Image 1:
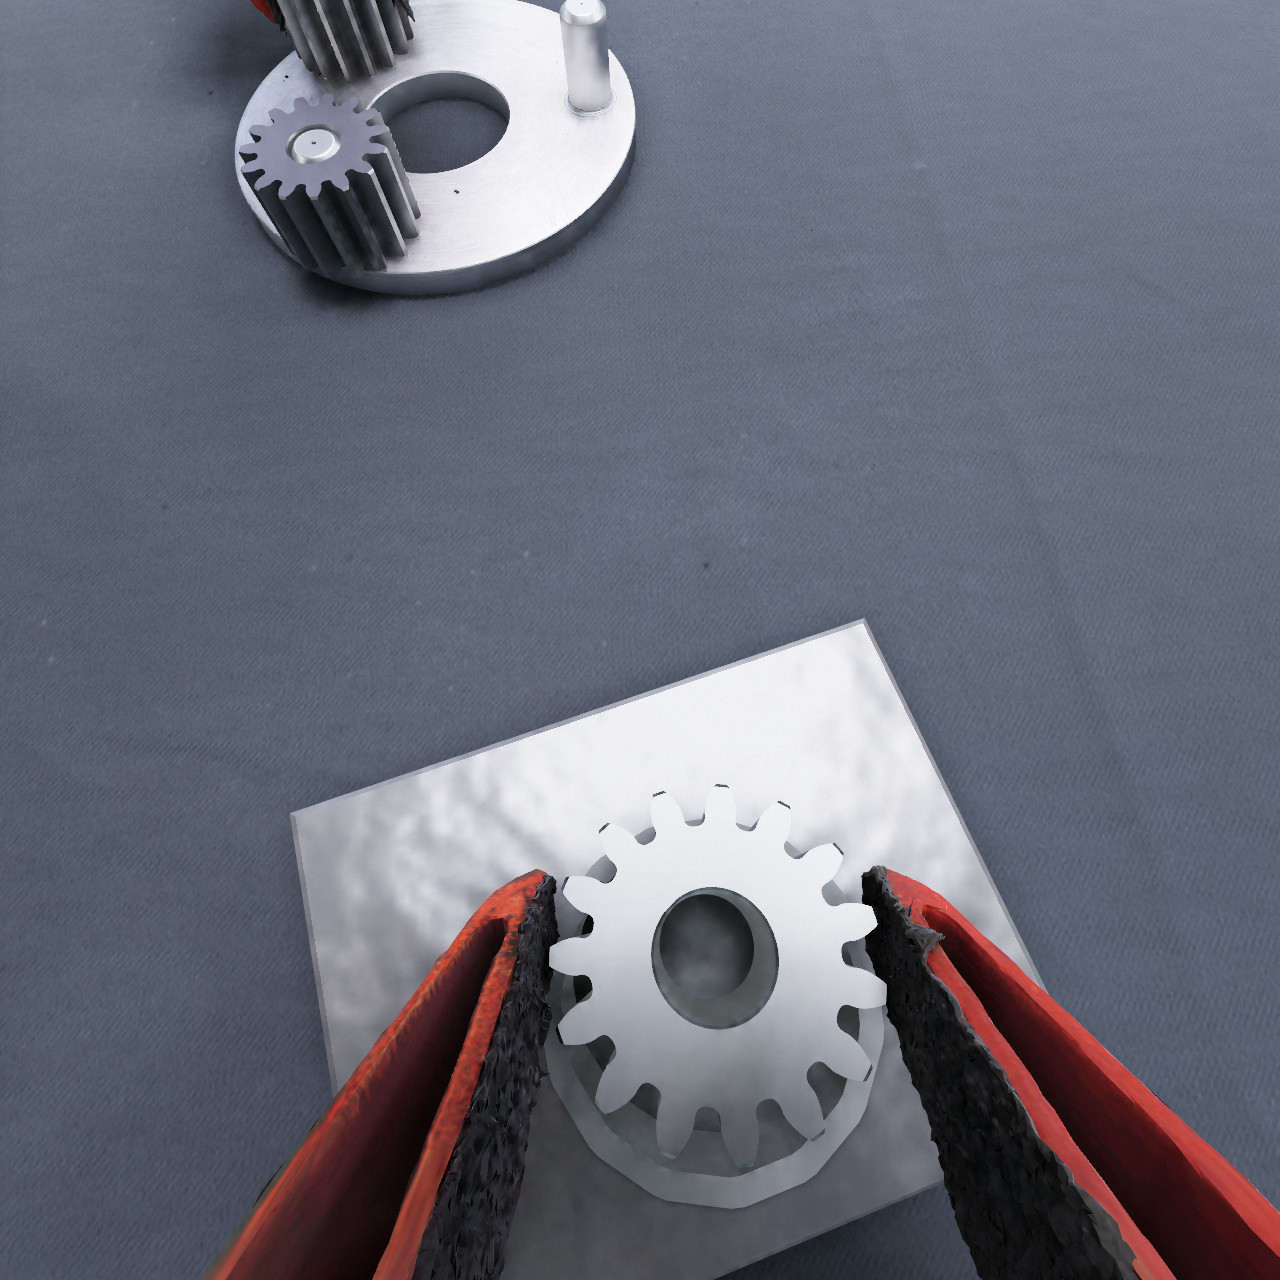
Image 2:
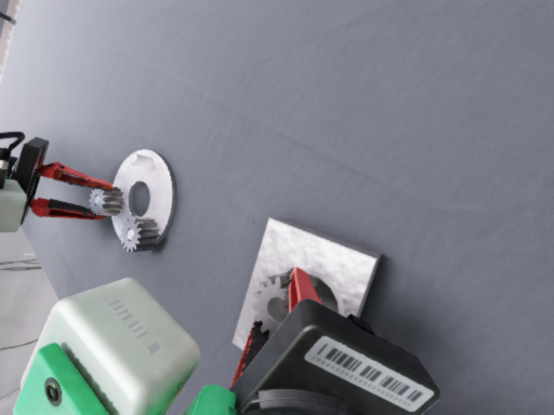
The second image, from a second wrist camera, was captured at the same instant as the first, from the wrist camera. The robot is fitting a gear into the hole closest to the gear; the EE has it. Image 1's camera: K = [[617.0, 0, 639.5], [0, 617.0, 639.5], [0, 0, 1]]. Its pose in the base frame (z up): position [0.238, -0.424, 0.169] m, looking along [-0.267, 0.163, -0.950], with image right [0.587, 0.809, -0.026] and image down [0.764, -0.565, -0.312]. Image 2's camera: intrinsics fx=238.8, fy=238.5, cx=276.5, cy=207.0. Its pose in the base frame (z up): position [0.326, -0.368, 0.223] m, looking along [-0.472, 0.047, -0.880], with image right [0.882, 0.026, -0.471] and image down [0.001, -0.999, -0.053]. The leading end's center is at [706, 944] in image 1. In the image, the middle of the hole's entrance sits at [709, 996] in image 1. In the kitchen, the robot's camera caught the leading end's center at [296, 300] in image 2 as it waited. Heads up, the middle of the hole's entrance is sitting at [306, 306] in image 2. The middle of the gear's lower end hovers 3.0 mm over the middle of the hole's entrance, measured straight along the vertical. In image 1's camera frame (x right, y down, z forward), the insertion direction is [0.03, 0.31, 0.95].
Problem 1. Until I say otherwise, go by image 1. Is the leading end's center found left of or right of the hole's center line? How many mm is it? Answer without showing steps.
0.4 mm left

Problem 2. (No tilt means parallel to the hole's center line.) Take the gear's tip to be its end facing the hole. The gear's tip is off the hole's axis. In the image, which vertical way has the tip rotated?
Down

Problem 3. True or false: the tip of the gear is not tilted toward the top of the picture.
True

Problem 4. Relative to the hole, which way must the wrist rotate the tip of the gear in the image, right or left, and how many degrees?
Left, 2 degrees

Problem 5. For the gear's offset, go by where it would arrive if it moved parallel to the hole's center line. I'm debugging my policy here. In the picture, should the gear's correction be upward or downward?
Downward

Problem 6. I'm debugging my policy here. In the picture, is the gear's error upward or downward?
Upward
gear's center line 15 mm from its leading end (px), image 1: [710, 950]
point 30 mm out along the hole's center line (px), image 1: [730, 1057]
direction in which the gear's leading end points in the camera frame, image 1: [0.06, 0.40, 0.91]
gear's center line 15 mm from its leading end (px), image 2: [285, 305]
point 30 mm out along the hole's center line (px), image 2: [288, 321]
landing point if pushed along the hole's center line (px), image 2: [297, 299]
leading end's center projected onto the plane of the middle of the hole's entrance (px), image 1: [705, 942]

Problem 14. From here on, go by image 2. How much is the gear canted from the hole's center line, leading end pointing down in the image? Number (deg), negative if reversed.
+2

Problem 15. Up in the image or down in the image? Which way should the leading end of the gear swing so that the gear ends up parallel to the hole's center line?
up
